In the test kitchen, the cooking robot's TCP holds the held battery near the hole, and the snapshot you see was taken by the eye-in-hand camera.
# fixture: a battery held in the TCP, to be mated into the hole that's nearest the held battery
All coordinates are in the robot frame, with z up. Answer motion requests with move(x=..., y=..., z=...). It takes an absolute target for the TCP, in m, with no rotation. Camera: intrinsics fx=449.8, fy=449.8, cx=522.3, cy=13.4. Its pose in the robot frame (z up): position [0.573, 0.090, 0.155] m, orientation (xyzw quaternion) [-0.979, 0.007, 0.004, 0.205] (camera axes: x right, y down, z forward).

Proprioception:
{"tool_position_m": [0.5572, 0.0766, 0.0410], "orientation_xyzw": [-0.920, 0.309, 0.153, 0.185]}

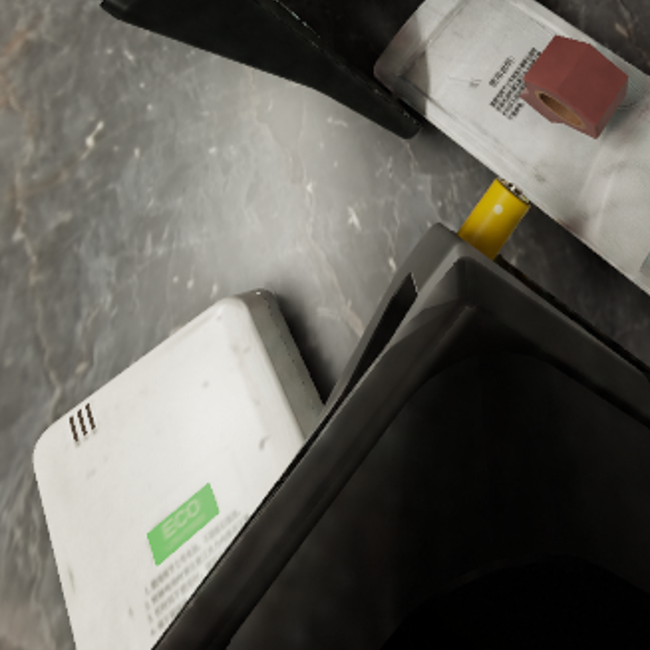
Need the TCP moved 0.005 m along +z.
move(x=0.5572, y=0.0766, z=0.0460)
